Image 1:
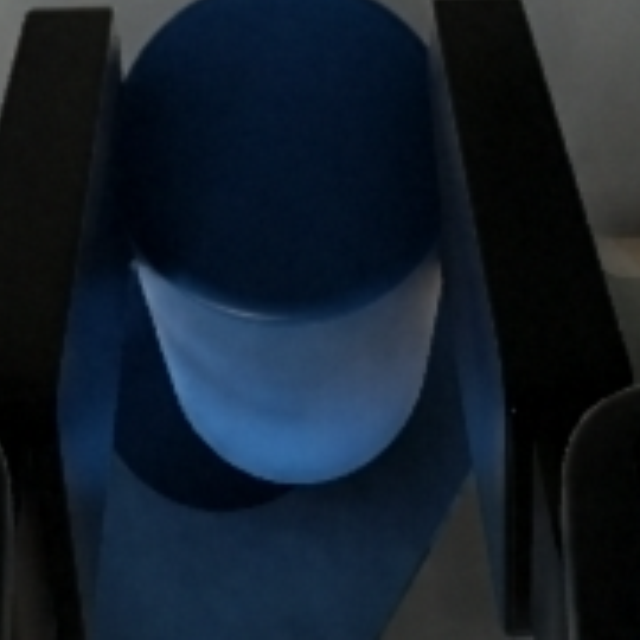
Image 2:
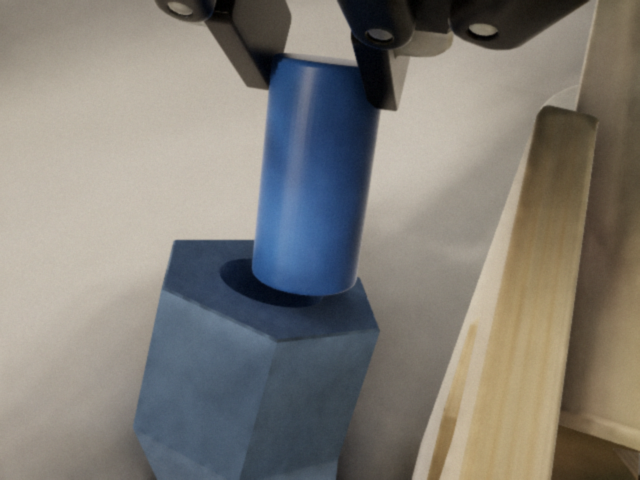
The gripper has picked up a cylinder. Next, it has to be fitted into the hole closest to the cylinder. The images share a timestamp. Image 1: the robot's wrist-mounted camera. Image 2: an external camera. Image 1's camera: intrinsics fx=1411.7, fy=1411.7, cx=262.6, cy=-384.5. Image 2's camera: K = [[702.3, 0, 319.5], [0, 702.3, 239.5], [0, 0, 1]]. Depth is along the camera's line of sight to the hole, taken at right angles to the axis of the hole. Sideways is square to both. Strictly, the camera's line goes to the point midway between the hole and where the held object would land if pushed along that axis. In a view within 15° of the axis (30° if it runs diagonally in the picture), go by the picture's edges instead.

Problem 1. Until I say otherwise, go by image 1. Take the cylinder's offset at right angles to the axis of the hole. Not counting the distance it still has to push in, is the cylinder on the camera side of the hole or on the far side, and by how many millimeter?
On the far side, 4 mm.
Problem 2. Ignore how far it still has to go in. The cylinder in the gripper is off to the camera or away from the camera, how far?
Away from the camera, 4 mm.
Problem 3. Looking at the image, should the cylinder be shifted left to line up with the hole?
Yes
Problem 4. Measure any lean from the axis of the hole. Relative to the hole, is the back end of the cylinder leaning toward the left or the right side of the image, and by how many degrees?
Toward the left side, 7 degrees
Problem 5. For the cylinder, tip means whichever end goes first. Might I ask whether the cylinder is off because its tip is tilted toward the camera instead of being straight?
No
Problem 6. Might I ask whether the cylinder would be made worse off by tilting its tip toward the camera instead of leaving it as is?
No
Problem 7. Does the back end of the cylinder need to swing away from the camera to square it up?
Yes
